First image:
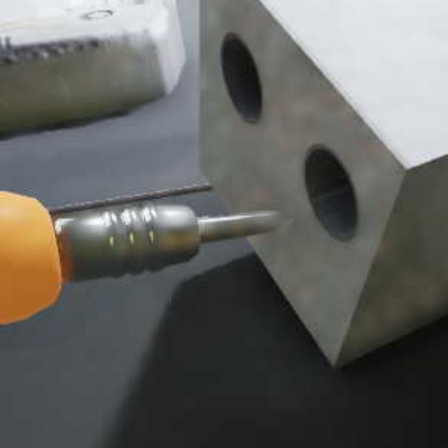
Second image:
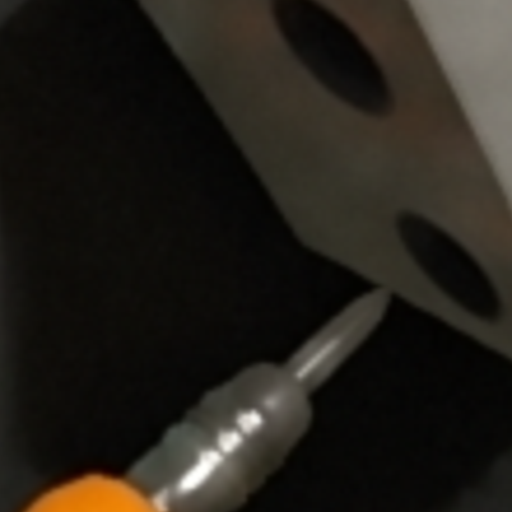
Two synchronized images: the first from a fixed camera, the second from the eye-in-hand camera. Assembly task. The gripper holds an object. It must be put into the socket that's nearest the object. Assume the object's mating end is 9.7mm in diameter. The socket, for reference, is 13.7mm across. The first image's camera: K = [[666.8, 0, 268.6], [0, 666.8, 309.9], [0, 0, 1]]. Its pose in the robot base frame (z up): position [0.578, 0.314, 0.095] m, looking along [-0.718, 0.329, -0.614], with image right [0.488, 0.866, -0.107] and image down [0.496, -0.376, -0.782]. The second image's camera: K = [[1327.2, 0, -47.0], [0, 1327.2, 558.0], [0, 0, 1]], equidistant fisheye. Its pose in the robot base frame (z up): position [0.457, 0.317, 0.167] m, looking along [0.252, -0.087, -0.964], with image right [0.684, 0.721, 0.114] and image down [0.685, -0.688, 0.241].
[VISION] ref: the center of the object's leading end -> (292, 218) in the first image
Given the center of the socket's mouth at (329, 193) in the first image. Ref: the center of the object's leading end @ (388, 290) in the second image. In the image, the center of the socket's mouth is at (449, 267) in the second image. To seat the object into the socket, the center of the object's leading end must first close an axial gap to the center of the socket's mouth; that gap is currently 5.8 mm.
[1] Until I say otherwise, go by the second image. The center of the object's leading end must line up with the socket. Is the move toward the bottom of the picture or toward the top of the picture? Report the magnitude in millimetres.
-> 3 mm down
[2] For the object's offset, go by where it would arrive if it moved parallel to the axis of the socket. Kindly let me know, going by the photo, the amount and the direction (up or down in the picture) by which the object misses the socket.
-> Up, 3 mm
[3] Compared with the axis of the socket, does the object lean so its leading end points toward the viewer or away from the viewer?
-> away
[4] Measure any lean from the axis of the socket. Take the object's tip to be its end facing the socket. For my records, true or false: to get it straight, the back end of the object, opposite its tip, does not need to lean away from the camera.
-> False
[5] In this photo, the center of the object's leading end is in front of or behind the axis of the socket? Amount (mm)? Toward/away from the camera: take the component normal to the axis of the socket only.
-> 2 mm behind
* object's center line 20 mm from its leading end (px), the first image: (164, 235)
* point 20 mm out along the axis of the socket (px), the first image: (209, 239)
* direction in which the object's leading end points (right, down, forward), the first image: [0.90, -0.17, 0.39]
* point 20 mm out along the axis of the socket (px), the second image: (311, 402)
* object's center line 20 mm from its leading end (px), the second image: (257, 417)
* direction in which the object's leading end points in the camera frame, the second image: [0.73, -0.67, 0.13]
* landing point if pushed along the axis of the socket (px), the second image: (426, 253)
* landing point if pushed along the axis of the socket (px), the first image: (324, 205)
